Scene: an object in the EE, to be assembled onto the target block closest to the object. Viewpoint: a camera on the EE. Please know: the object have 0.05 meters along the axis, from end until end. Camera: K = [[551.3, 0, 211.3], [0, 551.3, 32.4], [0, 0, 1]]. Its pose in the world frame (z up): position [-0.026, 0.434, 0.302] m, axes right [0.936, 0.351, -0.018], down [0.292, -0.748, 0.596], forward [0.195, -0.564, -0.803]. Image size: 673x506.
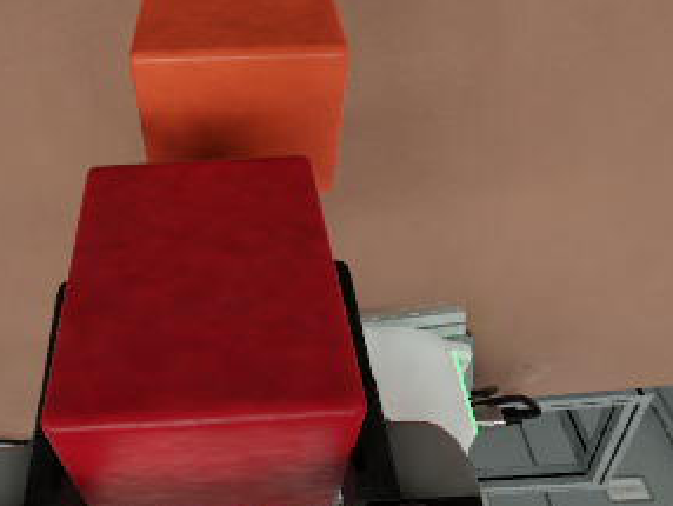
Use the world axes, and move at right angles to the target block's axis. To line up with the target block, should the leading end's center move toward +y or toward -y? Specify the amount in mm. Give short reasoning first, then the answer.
Move to the right ≈ 8.9 mm, along [0.93, 0.36, 0.00]
Move further from the camera ≈ -14.9 mm, along [0.36, -0.93, 0.00]
y: 8.9 × 0.36 + -14.9 × -0.93 = 17.1 mm
=> 17.1 mm +y
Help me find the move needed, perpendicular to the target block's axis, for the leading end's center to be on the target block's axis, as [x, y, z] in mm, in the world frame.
[3.0, 17.1, 0.0]
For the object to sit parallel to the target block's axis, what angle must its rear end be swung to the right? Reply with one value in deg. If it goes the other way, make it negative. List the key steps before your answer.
Leading end at x=203, y=223
30 mm back along its center line: x=207, y=355
If it were straight, that would be at x=199, y=355
The difference has a component of 8.0 px to the right
At about 5.05 px/mm, that's 8.0 / 5.05 = 1.6 mm
Its rear end leans asin(1.6 / 30) = 3° that way, so its leading end points to the left
=> -3
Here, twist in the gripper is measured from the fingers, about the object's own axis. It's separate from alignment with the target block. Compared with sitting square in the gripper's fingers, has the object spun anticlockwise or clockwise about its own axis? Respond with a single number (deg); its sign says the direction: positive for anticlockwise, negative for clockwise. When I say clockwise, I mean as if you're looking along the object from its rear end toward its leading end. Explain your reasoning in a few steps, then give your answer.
Across its leading end, its midline runs from x=104, y=228 to x=303, y=218
Square in the fingers, that would run from x=105, y=230 to x=303, y=216
So it's rolled about 2° clockwise
=> -2
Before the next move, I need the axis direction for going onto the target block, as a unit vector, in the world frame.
[0.00, 0.00, -1.00]
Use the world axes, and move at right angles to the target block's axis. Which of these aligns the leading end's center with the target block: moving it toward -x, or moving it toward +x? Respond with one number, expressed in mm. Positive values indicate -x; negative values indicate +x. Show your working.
Move to the right ≈ 8.9 mm, along [0.93, 0.36, 0.00]
Move further from the camera ≈ -14.9 mm, along [0.36, -0.93, 0.00]
x: 8.9 × 0.93 + -14.9 × 0.36 = 2.9 mm
=> -2.9
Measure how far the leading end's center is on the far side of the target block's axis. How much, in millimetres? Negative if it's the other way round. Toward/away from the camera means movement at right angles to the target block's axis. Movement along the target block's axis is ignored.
14.9
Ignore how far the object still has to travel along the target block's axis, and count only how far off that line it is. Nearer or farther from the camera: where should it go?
nearer
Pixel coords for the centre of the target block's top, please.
x=240, y=133
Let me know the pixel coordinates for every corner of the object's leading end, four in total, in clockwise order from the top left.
x=87, y=162, x=309, y=150, x=297, y=272, x=118, y=282
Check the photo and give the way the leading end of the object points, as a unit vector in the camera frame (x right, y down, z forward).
[-0.03, -0.59, 0.80]
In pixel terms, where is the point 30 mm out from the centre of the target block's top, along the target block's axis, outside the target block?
x=244, y=242
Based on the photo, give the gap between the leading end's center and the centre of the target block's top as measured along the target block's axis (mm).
15.4
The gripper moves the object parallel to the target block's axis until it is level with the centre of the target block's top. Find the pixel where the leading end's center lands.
x=205, y=172
